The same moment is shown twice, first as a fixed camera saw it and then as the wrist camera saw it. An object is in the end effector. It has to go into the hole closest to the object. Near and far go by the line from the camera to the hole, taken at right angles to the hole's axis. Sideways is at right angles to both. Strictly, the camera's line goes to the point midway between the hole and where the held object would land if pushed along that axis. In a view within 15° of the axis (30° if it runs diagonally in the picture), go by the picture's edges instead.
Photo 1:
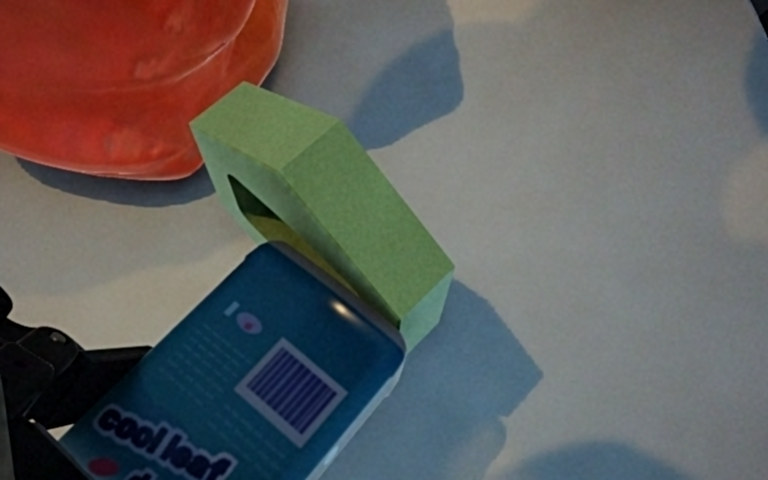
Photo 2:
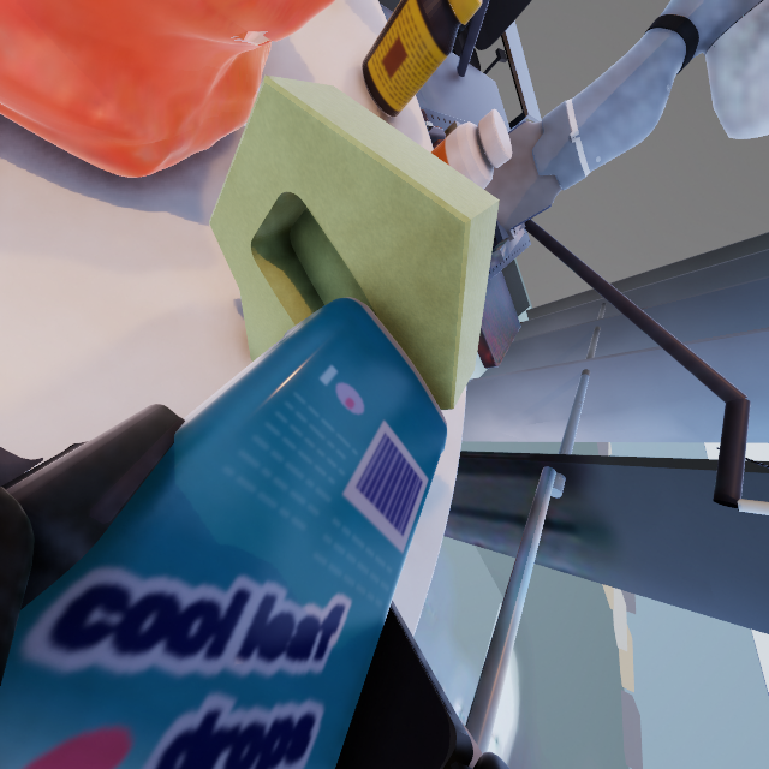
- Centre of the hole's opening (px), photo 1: (295, 252)
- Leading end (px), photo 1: (341, 301)
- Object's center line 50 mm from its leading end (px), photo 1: (230, 421)
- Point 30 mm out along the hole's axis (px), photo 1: (229, 311)
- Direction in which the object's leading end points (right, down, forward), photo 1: [0.63, -0.67, 0.40]
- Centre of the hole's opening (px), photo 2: (325, 312)
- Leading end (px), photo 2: (379, 374)
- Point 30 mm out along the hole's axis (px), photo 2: (256, 358)
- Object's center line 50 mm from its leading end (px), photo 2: (287, 511)
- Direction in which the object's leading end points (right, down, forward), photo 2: [0.41, -0.65, 0.64]
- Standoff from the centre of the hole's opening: 4 mm
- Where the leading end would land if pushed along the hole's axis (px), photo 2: (385, 368)
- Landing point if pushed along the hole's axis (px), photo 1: (349, 293)
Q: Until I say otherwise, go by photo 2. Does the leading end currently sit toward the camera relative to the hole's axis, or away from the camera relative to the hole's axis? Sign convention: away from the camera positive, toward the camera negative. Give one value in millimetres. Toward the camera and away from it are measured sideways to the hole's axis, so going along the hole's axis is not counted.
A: -5
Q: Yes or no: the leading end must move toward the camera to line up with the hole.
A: No
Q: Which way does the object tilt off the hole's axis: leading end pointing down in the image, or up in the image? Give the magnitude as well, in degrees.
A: Up, 6 degrees
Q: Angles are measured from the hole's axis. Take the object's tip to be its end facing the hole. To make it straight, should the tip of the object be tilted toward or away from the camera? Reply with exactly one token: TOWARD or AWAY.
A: TOWARD
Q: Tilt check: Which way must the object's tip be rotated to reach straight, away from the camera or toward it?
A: The tip must be rotated 3° toward the camera.
